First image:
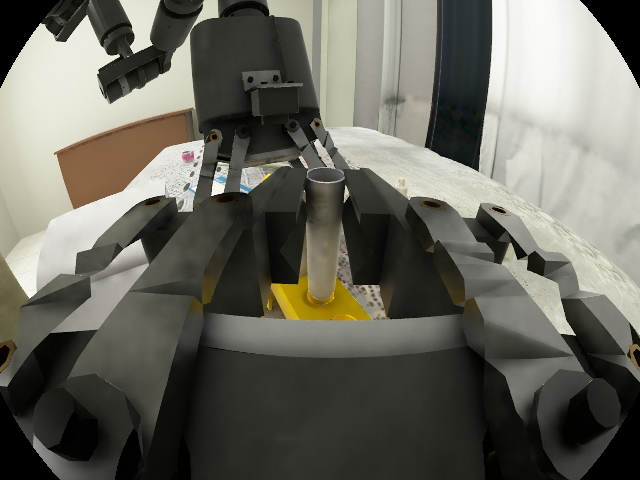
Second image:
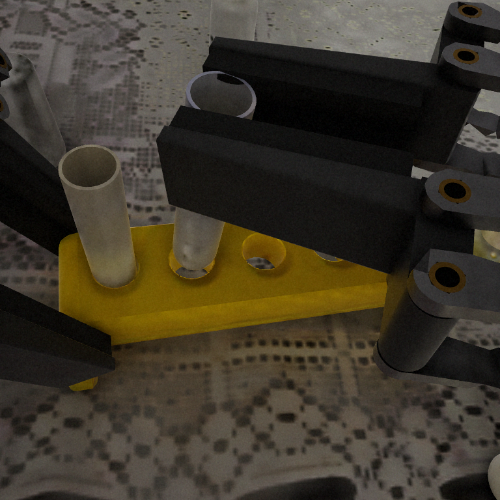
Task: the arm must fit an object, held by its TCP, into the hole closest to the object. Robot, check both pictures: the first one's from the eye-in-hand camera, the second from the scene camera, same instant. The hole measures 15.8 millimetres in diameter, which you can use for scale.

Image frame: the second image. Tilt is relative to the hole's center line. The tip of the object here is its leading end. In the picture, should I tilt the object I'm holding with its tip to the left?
No
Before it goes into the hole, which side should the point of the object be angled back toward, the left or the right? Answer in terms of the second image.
It should be angled back toward the right.
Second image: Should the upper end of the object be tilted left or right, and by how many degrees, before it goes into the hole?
Left, 4 degrees
